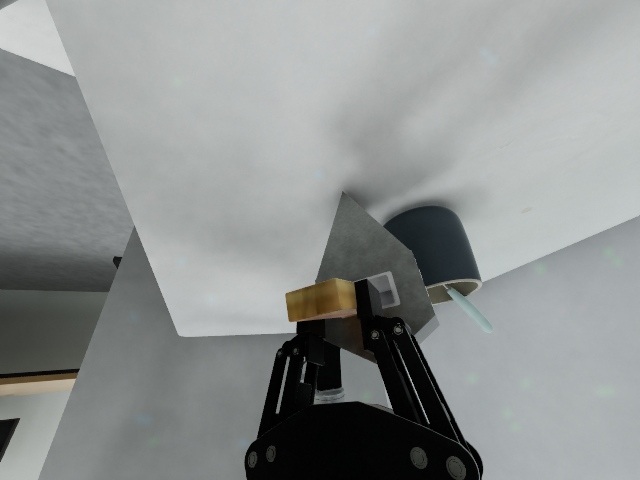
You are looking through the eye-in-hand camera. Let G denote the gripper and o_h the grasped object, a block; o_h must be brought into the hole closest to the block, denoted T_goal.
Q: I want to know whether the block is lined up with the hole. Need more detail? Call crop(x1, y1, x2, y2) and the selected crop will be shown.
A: crop(300, 220, 450, 370)
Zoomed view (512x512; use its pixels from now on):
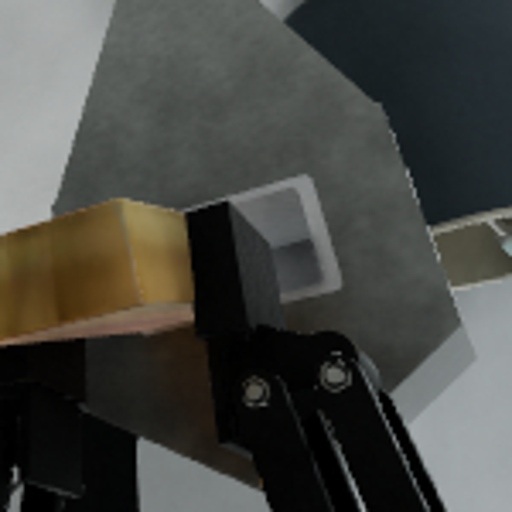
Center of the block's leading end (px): (194, 280)
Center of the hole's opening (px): (224, 255)
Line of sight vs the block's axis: 21°
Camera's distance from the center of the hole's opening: 16.7 cm
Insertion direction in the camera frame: [0.46, 0.43, 0.78]
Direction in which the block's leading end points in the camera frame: [0.49, 0.24, 0.84]
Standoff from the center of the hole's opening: 3 mm
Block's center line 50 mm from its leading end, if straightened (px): (81, 207)
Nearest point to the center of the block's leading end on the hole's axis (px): (219, 251)
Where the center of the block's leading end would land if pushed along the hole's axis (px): (199, 284)
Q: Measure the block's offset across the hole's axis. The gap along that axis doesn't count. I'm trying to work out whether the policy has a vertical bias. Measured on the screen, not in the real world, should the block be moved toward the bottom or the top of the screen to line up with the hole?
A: Top
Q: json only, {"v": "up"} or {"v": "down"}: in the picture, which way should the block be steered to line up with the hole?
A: {"v": "up"}
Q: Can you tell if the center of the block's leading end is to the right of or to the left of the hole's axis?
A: Left
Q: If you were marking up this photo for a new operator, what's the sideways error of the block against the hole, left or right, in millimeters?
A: Left, 6 mm
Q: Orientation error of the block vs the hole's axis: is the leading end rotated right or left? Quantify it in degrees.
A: Right, 3°
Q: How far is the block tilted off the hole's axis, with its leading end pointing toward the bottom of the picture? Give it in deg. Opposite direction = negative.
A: -11
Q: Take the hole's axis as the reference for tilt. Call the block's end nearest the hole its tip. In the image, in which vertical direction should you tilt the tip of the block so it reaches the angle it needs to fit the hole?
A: Down
